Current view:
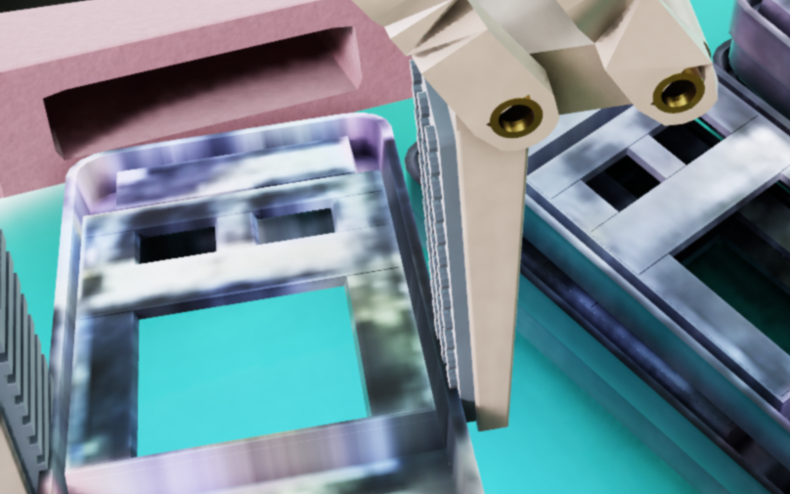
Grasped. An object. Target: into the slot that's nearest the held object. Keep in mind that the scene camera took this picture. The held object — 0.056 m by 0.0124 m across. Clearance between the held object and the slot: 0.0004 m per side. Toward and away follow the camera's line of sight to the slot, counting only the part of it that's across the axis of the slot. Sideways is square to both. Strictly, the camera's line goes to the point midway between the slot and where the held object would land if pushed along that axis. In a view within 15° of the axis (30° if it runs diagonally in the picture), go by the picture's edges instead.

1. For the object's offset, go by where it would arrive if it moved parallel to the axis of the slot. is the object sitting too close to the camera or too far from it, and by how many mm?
too far from the camera, 8.9 mm
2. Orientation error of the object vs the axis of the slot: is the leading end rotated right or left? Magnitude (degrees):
11 degrees right
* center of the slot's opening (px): [208, 91]
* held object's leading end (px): [233, 160]
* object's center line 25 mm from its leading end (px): [239, 231]
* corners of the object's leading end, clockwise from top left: [86, 153], [368, 109], [376, 168], [99, 211]
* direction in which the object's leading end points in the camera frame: [-0.17, -0.48, 0.86]
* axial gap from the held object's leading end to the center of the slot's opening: 11.4 mm
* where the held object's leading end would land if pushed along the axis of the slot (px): [220, 135]
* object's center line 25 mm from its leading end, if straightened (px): [267, 223]
